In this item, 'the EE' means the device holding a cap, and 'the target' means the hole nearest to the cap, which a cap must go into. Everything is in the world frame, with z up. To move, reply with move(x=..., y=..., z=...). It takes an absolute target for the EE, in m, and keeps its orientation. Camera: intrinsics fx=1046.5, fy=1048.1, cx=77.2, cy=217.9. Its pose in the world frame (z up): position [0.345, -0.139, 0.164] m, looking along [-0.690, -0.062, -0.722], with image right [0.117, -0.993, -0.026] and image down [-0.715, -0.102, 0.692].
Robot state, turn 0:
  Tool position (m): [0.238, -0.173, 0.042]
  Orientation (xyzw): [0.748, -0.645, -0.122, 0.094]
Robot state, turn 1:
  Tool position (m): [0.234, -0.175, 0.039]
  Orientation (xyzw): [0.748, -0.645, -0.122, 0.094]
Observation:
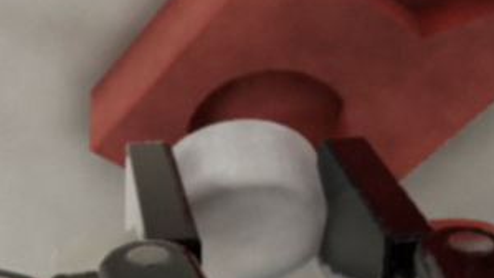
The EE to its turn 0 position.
move(x=0.238, y=-0.173, z=0.042)
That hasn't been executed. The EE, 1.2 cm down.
move(x=0.234, y=-0.175, z=0.027)
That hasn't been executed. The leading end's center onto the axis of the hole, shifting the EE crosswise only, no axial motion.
move(x=0.232, y=-0.182, z=0.039)
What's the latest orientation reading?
[0.748, -0.645, -0.122, 0.094]
